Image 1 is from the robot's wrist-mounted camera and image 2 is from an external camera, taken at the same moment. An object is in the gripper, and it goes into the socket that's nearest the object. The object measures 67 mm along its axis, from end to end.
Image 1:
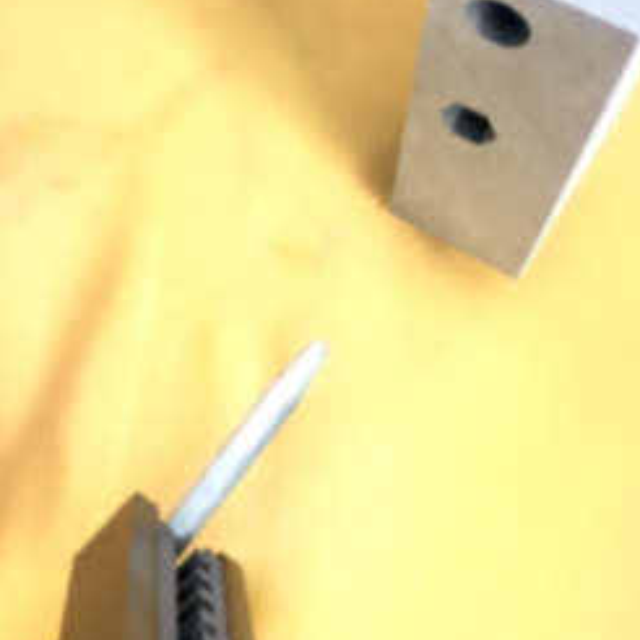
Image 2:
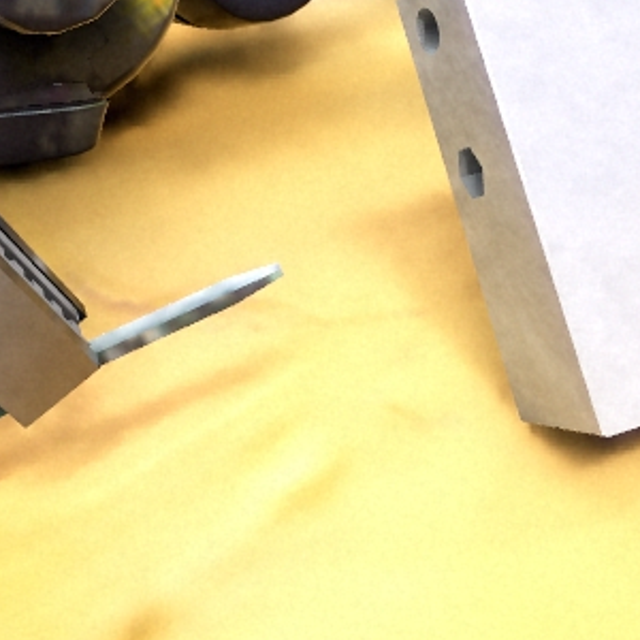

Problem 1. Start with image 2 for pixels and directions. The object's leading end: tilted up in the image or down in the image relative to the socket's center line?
Up
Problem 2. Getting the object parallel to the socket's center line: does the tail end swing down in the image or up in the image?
Up
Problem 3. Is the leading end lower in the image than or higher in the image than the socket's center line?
Lower
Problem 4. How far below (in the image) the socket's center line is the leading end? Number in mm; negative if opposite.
7.2
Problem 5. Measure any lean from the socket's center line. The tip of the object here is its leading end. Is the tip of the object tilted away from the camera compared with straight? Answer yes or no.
no
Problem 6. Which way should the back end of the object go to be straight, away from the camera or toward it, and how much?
Toward the camera, 6 degrees.
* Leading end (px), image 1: (321, 344)
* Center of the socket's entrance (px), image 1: (468, 124)
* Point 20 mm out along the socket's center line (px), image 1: (388, 250)
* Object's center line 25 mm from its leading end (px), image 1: (201, 500)
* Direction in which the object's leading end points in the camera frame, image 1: [0.61, -0.79, 0.02]
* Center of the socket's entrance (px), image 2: (470, 172)
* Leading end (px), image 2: (280, 268)
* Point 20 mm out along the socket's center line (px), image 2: (351, 200)
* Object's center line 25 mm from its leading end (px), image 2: (121, 342)
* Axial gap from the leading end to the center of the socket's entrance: 32.7 mm
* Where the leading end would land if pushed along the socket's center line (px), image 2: (479, 219)
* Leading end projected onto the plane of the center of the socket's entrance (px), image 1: (448, 143)
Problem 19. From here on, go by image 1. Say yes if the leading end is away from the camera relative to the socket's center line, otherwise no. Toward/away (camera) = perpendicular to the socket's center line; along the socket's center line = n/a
Yes
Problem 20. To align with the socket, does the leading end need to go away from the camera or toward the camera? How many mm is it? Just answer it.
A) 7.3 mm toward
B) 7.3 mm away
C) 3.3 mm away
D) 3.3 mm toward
A
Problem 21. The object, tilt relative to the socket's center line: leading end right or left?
Right
